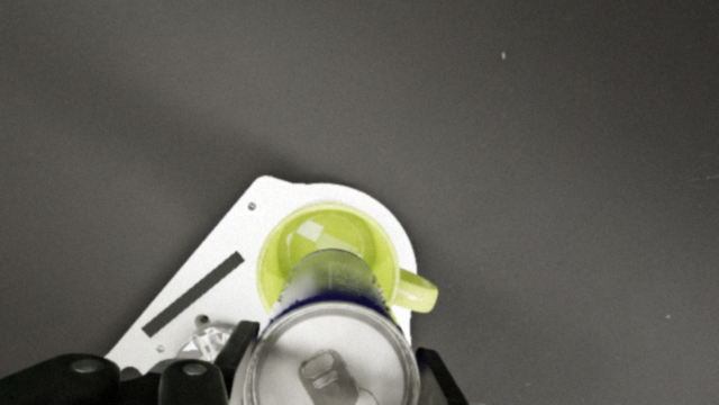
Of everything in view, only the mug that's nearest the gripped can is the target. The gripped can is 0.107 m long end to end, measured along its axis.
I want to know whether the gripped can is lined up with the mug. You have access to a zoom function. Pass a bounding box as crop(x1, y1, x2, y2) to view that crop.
crop(170, 85, 490, 405)
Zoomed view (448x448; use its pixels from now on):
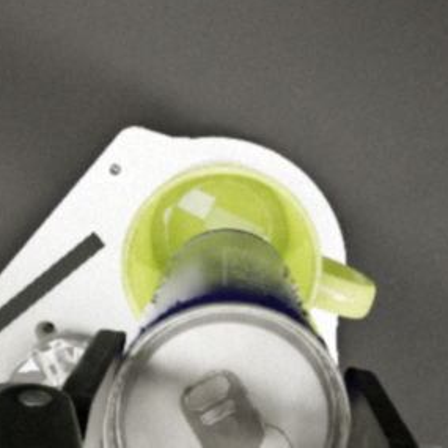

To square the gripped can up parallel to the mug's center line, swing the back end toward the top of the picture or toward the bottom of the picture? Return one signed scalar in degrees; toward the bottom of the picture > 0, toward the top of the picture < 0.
0

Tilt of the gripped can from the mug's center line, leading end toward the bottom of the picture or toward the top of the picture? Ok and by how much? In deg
0°

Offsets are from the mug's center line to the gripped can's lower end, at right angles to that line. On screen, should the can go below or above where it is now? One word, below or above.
above

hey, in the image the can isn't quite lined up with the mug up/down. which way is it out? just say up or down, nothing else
down

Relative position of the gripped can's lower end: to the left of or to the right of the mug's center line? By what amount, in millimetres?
right, 1 mm
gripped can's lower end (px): [226, 295]
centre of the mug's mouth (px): [222, 266]
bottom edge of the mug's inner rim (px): [223, 358]
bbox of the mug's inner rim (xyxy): [127, 172, 315, 358]
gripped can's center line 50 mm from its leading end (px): [226, 339]
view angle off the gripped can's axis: 14°
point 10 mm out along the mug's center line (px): [223, 271]

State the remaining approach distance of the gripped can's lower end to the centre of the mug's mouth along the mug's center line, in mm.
Can't tell exactly when looking along the axis: roughly 18 to 46 mm. A look from the side would help.
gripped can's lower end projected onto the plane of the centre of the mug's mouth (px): [224, 275]
